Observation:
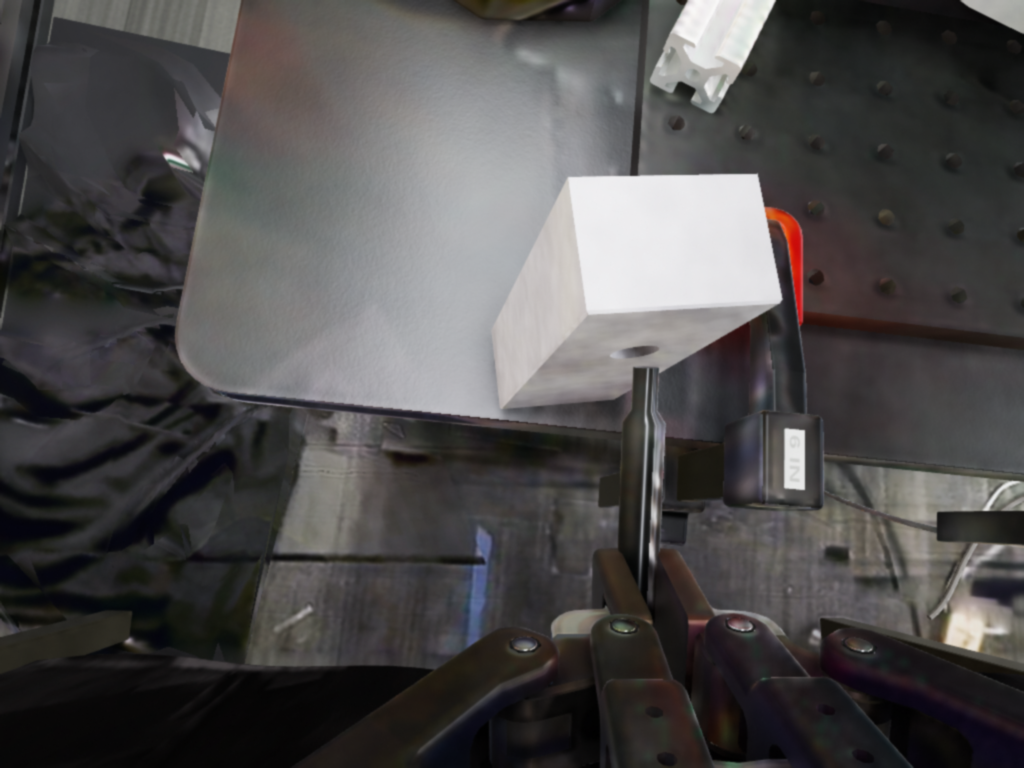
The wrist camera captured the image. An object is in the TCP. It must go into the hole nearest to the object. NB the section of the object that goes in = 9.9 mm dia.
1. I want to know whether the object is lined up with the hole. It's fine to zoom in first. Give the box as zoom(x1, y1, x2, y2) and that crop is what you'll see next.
zoom(530, 270, 740, 480)
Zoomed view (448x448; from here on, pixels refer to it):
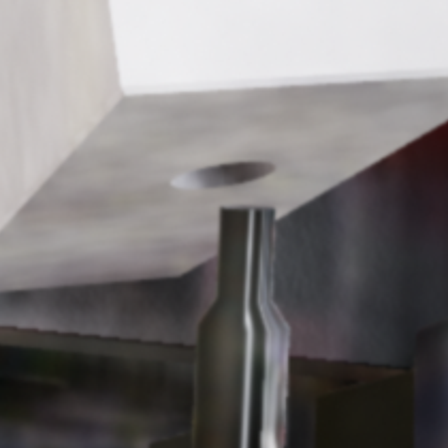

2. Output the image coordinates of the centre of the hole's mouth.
(223, 175)

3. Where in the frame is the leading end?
(247, 207)

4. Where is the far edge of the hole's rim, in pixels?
(225, 186)

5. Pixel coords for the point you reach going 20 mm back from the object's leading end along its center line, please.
(240, 387)

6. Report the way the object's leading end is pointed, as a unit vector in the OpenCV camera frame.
[0.02, -0.99, -0.10]

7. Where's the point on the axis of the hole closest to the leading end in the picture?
(228, 211)

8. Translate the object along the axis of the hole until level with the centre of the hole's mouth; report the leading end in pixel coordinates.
(242, 172)

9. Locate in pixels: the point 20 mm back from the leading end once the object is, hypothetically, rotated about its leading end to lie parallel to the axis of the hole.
(275, 389)

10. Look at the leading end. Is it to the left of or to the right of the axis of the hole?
Right

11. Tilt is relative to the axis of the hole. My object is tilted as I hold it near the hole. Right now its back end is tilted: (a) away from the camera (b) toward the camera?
a

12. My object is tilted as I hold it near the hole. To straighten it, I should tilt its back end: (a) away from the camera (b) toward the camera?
b

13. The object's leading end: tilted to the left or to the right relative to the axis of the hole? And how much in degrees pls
Right, 10.8°

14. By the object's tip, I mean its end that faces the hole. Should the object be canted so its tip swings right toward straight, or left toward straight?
Left
